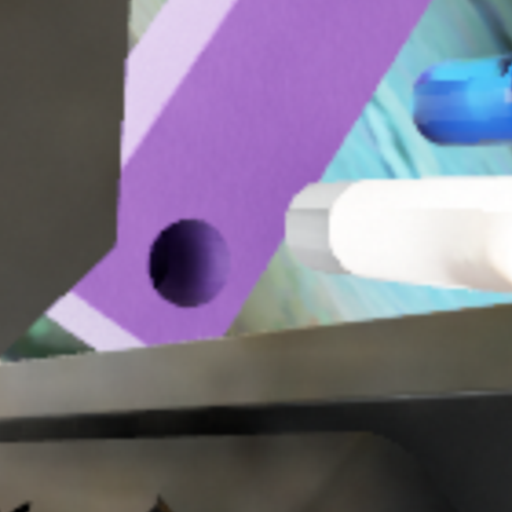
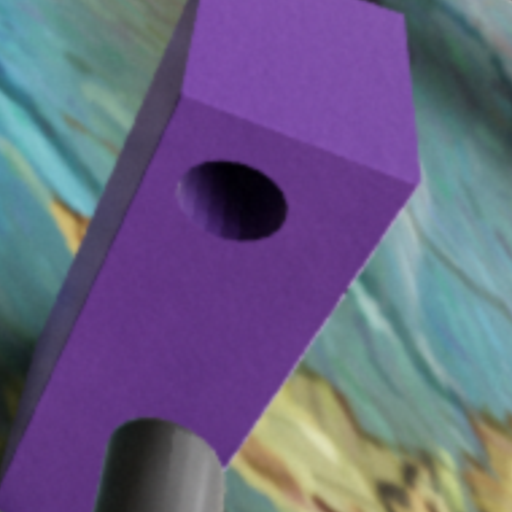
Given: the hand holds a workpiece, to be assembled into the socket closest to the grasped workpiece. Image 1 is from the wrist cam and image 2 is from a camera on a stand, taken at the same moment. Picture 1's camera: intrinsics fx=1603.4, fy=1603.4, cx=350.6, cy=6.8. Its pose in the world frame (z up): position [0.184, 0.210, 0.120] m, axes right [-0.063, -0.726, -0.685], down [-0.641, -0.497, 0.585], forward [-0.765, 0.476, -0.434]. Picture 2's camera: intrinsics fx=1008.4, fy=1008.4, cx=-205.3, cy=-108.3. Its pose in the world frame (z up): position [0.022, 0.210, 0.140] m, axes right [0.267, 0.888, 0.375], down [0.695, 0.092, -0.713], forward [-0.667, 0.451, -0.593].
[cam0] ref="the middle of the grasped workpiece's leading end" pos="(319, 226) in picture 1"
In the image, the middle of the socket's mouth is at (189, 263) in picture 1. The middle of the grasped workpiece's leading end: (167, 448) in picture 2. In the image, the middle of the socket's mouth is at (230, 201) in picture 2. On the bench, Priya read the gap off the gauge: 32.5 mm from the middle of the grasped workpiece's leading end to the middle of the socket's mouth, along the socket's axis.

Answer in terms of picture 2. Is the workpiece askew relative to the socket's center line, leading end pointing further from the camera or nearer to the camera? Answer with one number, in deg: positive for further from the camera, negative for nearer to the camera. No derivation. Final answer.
1

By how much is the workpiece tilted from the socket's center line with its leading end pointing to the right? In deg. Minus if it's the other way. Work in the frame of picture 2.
0

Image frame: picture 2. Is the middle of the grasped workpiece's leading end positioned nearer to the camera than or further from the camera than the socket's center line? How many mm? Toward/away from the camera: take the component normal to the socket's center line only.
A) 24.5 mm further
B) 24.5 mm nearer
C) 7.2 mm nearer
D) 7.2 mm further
D

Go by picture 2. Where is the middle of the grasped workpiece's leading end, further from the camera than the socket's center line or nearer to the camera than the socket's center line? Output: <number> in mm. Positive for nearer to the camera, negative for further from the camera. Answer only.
-7.2
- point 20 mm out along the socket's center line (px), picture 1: (243, 266)
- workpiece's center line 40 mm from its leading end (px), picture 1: (475, 233)
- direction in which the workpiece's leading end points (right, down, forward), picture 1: [-0.45, 0.10, 0.89]
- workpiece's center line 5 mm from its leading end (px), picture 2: (160, 489)
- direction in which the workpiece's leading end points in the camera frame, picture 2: [0.42, -0.42, 0.80]
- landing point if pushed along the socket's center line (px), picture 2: (198, 235)
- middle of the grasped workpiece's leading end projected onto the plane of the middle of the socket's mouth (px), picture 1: (224, 225)

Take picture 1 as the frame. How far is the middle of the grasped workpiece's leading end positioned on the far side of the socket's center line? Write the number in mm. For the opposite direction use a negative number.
5.4

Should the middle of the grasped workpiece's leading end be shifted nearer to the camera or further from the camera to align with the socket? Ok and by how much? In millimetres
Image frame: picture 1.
nearer, 5.4 mm

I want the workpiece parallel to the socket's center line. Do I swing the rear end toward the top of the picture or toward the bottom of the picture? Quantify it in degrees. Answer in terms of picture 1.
up, 1 degree

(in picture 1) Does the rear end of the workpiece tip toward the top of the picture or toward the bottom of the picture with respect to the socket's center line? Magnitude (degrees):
down, 1 degree
